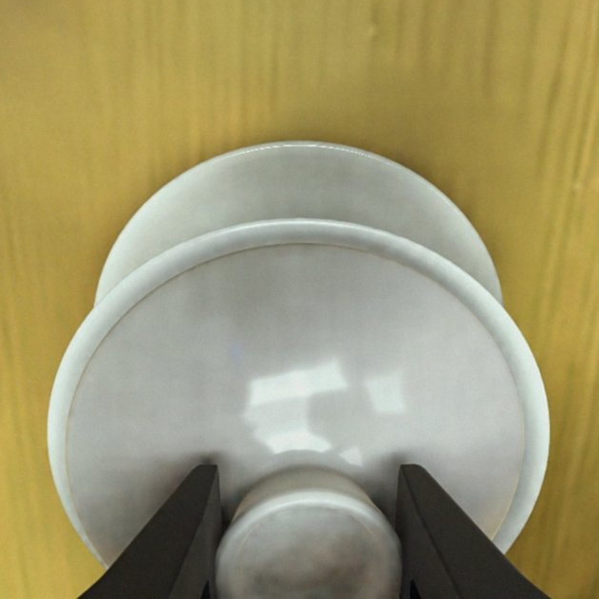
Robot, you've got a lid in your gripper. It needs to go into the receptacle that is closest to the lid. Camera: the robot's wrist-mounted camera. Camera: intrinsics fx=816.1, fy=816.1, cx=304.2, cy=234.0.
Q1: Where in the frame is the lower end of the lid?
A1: (297, 454)
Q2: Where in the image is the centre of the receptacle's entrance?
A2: (297, 454)
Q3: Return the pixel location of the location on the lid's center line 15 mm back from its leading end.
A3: (303, 512)
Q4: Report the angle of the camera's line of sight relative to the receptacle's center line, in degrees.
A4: 35
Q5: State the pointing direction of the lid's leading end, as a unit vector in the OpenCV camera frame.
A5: [-0.06, -0.31, 0.95]
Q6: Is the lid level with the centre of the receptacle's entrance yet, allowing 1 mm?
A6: no
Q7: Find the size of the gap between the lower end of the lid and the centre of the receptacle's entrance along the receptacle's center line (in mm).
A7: 8
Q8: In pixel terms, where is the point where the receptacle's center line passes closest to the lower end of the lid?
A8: (297, 482)
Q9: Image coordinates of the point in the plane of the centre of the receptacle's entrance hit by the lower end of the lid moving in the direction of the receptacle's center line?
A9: (297, 428)
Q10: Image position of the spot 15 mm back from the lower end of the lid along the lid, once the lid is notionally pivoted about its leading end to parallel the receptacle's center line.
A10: (297, 515)
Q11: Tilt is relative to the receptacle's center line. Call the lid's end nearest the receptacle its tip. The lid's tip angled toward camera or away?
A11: away
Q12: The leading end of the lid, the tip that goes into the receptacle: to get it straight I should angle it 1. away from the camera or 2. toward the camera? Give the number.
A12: 2
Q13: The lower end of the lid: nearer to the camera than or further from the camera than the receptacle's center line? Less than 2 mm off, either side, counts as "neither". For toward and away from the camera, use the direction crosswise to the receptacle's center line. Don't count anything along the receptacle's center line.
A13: nearer
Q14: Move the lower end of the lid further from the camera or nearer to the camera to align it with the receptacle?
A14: further
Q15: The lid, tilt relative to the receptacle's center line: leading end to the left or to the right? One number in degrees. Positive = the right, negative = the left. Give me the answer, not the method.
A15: -3
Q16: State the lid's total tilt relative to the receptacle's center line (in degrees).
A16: 4
